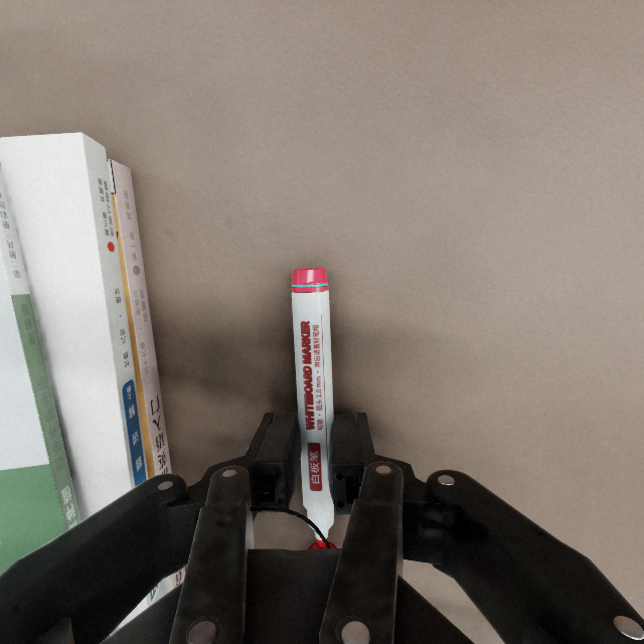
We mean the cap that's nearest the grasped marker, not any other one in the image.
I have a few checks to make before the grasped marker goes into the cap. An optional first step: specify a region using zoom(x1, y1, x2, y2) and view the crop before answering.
zoom(260, 480, 370, 590)
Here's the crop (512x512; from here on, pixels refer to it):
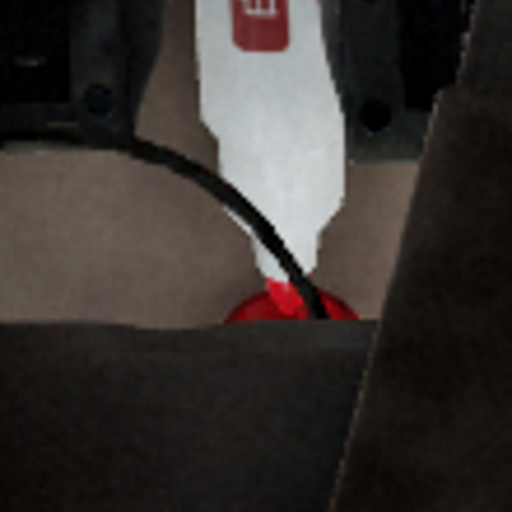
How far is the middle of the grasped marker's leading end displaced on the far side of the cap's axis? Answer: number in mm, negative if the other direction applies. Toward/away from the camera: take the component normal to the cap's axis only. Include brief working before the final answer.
Leading end at (288, 308), cap at (290, 340)
Gap along the axis ≈ 2.4 mm
Pushed straight in, it lands at (289, 329)
Its miss has a component of 11.5 px farther from the camera
Scale that way ≈ 7.14 px/mm
Offset = 11.5 / 7.14 = 1.6 mm
Answer: +1.6
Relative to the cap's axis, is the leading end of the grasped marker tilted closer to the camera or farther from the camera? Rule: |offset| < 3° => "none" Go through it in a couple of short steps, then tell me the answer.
If it were straight, the grasped marker would be seen about 50° from end-on
It's seen about 49° from end-on
Its rear end leans 50 - 49 = 1° closer to the camera, so its leading end points farther from the camera
Answer: none
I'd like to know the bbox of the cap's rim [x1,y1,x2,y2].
[226, 292, 354, 391]
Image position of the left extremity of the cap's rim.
(226, 344)
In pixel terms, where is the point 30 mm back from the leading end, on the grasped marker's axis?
(277, 54)
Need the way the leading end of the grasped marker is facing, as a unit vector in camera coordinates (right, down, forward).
[0.04, 0.98, 0.17]
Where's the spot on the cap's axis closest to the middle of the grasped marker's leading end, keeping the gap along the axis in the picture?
(289, 320)
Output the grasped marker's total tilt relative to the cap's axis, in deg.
1°
